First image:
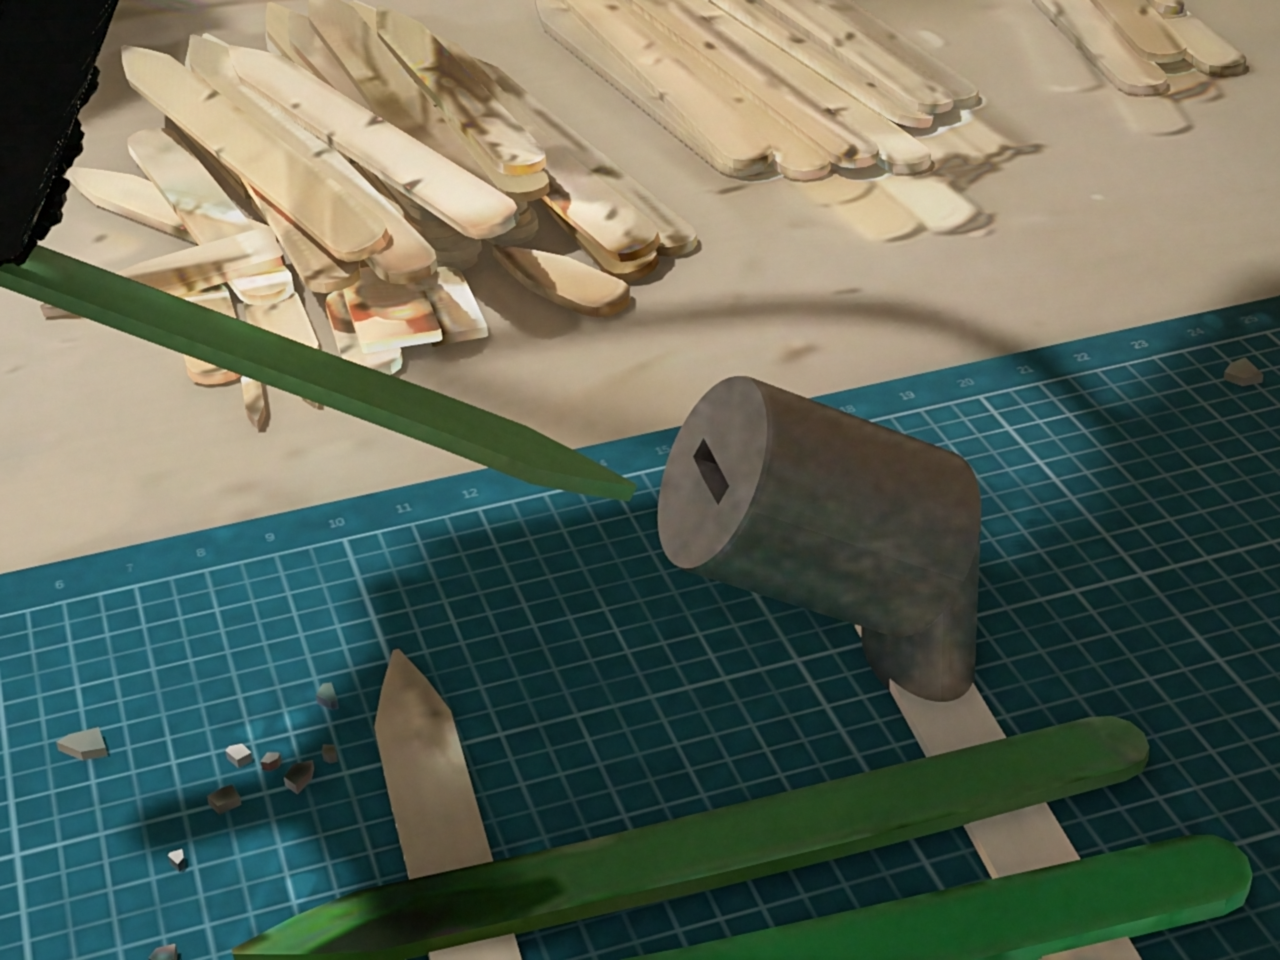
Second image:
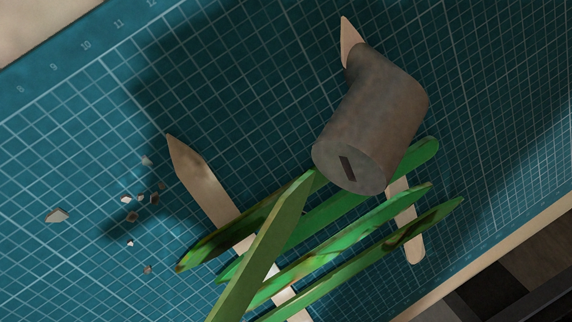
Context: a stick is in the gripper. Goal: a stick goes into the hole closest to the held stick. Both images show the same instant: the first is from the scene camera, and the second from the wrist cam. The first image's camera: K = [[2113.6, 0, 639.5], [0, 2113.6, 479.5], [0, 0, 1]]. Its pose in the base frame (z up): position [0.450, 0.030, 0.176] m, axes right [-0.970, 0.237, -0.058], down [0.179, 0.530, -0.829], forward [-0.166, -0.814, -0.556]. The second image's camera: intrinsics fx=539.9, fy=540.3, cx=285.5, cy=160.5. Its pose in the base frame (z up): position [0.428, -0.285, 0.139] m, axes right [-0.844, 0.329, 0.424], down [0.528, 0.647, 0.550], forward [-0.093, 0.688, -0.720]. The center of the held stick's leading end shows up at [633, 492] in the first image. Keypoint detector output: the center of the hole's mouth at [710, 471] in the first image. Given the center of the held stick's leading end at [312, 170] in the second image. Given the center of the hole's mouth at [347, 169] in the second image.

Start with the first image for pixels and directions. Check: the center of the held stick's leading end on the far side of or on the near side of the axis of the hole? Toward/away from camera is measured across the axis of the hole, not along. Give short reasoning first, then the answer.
The first image: leading end at [633, 492], hole at [710, 471]
The second image: leading end at [312, 170], hole at [347, 169]
Let g be the gap along the axis, d the offset away from the first image's camera, and s the offset downward in the first image
s ≈ 5.3 mm
In the first image it looks 7.9 mm out along the axis: 0.89 g + 0.46 d - 0.01 s = 7.9
In the second image it looks -8.3 mm across the axis (right is positive): -0.84 d - 0.54 s = -8.3
Solving: g = 5.6 mm, d = 6.5 mm
Final answer: Far side
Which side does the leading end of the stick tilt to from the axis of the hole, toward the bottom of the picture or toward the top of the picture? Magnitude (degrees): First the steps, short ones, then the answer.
Leading end at [633, 492]
50 mm back along its center line: [245, 350]
If it were straight, that would be at [242, 363]
The difference has a component of 12.9 px toward the top of the picture
At about 9.12 px/mm, that's 12.9 / 9.12 = 1.4 mm
Its back end leans asin(1.4 / 50) = 2° that way, so its leading end points toward the bottom of the picture
Final answer: 2° down
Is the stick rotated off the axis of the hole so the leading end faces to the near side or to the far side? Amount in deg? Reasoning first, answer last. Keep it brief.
Leading end at [633, 492]
50 mm back along its center line: [245, 350]
If it were straight, that would be at [242, 363]
The difference has a component of 1.6 px to the far side
At about 2.35 px/mm, that's 1.6 / 2.35 = 0.7 mm
Its back end leans asin(0.7 / 50) = 1° that way, so its leading end points to the near side
Final answer: 1° to the near side
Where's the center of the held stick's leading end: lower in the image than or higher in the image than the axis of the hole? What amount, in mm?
5.3 mm lower
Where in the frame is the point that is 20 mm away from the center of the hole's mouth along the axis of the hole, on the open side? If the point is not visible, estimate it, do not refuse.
[563, 421]
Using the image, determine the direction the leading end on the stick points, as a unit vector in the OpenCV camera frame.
[0.85, 0.31, 0.42]
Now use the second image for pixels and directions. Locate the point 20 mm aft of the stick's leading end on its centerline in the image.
[278, 226]
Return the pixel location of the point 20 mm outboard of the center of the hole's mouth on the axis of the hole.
[314, 224]
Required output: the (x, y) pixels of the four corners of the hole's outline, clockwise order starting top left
[338, 155], [347, 157], [357, 182], [348, 180]
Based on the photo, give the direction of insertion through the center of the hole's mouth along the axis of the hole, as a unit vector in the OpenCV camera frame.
[0.49, -0.74, 0.46]
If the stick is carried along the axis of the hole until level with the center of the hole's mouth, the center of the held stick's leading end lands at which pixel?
[322, 156]
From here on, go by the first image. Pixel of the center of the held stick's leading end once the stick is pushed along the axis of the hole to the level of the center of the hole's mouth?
[673, 505]
